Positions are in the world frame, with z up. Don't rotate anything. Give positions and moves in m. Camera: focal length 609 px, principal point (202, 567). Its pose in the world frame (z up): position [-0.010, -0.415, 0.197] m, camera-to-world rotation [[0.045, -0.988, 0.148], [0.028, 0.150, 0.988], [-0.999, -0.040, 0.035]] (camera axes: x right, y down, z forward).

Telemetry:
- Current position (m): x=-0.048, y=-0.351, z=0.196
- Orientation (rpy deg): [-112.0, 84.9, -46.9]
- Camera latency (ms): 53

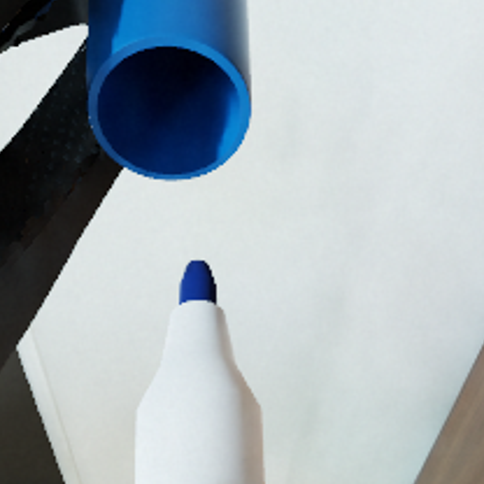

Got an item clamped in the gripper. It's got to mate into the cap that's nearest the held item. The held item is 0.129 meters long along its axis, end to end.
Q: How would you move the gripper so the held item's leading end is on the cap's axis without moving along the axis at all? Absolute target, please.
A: x=-0.048, y=-0.361, z=0.198
